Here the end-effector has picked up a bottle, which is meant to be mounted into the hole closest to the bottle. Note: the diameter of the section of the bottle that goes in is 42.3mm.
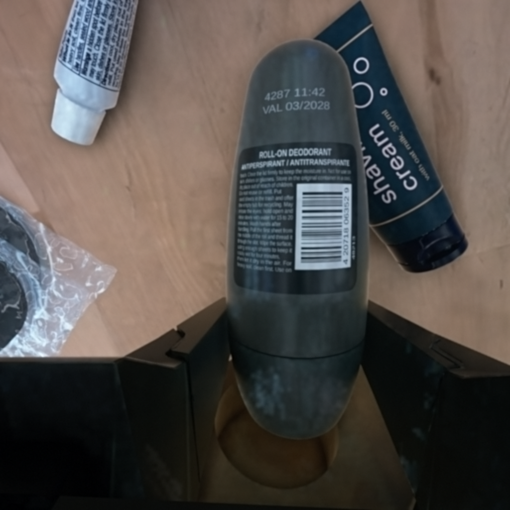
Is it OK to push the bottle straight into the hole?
Not yet. Swing the bottle's tail end 8° right and 12° closer to the camera, pivoting on its leading end. Move the bottle 5.0 mm left and 1.6 mm closer to the camera. Then push it straight in.
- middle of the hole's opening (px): (276, 418)
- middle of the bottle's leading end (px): (293, 406)
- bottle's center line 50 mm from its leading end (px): (294, 265)
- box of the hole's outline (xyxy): [215, 371, 338, 488]
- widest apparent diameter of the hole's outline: 129 px
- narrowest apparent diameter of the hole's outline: 111 px
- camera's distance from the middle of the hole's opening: 11.7 cm
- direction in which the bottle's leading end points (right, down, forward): [0.01, 0.99, 0.16]
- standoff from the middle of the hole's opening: 6.3 mm
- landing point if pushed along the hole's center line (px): (290, 418)
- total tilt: 15°
